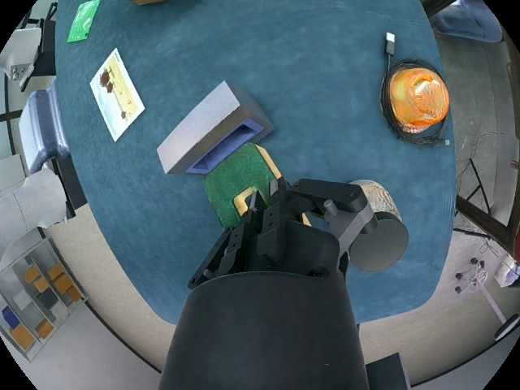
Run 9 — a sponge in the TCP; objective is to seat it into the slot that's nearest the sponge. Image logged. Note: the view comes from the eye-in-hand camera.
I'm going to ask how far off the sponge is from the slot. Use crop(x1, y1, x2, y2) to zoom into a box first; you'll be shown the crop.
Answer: crop(160, 90, 290, 220)
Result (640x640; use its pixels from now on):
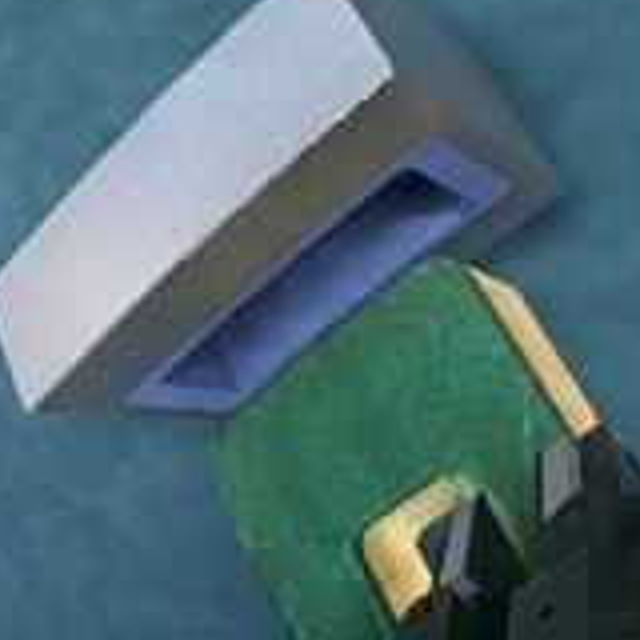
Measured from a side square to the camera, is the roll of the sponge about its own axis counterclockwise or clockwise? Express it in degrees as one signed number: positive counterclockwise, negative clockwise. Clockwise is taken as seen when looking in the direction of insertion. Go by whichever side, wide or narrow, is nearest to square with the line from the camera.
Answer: 24
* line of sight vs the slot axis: 64°
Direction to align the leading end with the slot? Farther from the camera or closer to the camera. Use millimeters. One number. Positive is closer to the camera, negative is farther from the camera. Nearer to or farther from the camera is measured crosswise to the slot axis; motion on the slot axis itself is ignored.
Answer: 5.5
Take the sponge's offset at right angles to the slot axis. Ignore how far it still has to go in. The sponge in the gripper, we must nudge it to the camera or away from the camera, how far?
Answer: To the camera, 5.5 mm.
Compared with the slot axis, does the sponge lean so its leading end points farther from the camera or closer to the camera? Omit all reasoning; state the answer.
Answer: farther
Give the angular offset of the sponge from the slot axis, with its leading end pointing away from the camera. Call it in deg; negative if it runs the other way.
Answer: 3
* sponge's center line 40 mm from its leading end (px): [435, 516]
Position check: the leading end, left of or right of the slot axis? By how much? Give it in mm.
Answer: right, 0.2 mm
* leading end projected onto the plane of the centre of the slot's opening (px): [320, 301]
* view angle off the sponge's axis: 65°
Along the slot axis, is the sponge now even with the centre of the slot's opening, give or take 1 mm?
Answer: no
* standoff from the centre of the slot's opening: 14.6 mm
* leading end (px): [348, 356]
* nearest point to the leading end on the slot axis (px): [343, 347]
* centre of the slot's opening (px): [314, 292]
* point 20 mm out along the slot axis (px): [354, 369]
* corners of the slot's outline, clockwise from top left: [153, 384], [407, 165], [480, 205], [244, 392]
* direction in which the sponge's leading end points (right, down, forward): [-0.48, -0.85, 0.22]
